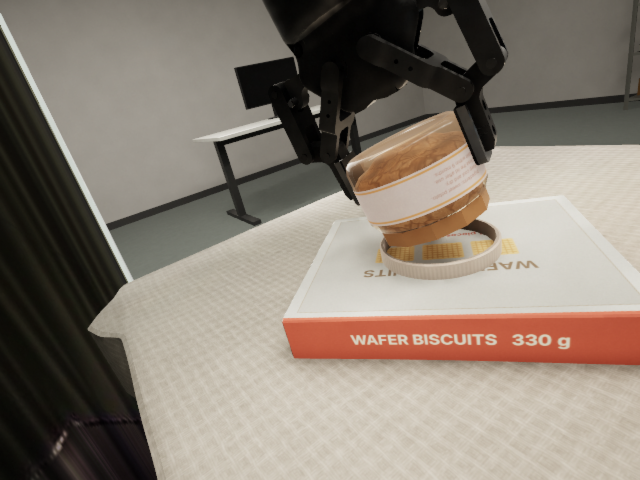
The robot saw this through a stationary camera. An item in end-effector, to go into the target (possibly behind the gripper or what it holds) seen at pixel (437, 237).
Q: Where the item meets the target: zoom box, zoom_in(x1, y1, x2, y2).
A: zoom_in(330, 100, 560, 330)
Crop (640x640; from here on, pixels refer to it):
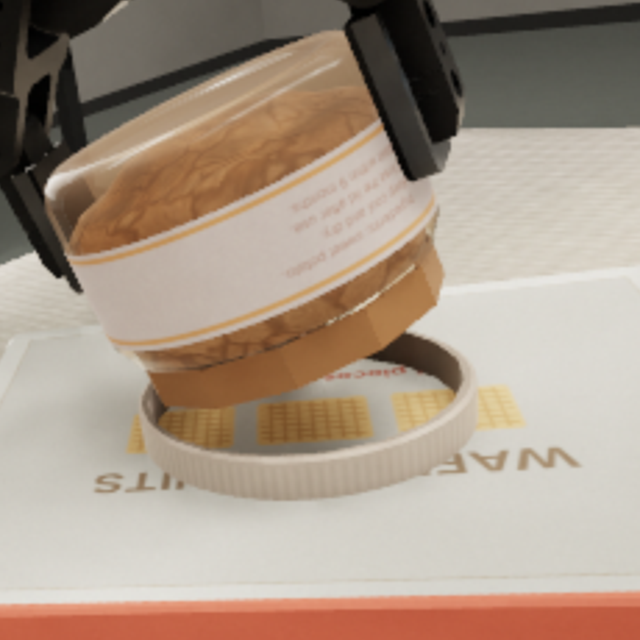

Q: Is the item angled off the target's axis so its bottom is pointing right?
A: yes

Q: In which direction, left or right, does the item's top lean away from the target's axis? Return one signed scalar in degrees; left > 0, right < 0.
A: 16

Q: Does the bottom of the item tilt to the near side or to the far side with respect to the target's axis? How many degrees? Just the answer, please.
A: near side, 3°

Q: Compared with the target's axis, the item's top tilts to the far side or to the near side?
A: far side

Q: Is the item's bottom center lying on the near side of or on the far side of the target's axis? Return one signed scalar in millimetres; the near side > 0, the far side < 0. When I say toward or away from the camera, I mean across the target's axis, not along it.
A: -1

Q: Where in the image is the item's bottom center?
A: [290, 332]

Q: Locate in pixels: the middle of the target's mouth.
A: [297, 382]

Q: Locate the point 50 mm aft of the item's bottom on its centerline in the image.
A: [211, 153]

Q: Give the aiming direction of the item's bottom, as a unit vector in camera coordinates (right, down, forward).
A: [0.46, 0.85, 0.24]

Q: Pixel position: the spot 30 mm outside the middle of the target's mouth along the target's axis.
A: [285, 273]

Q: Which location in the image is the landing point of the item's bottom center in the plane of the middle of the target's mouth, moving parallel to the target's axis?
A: [295, 381]

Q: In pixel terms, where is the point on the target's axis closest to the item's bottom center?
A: [292, 333]

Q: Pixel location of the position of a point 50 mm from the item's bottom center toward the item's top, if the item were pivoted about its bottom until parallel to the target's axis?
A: [268, 137]
